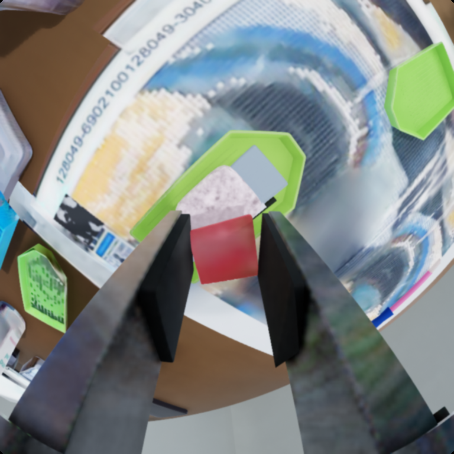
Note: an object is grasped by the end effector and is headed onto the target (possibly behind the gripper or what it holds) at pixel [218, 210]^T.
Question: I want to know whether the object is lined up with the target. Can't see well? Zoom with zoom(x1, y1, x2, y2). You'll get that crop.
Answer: zoom(120, 120, 320, 320)
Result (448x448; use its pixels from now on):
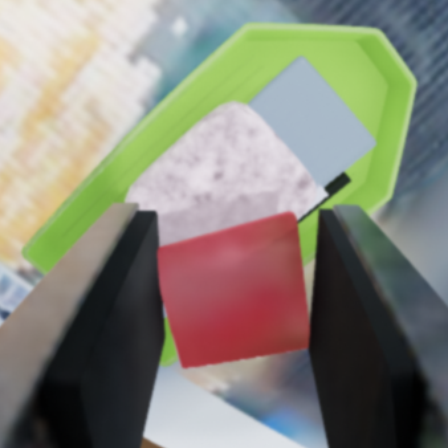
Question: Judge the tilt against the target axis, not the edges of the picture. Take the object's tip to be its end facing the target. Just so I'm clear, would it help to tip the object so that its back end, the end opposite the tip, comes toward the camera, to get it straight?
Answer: No
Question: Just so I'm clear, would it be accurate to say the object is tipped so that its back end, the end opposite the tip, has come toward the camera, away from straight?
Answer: Yes
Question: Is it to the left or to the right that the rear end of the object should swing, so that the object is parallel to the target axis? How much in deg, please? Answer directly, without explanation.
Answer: Right, 4°
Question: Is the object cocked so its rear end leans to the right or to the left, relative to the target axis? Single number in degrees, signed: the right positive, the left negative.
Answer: -4
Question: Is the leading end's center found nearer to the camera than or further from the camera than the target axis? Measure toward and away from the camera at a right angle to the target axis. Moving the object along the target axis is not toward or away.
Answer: Further
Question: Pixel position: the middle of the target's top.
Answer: (221, 203)
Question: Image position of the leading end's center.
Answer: (234, 292)
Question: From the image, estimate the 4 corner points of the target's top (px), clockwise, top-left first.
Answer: (120, 208), (236, 103), (321, 200), (210, 289)
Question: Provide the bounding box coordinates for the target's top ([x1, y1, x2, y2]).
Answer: [120, 103, 321, 289]
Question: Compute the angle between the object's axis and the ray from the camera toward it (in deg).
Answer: 29°
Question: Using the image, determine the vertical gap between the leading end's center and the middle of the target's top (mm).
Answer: 30.6 mm
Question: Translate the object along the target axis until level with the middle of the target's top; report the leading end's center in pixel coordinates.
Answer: (223, 213)
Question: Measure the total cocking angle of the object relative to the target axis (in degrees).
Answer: 6°
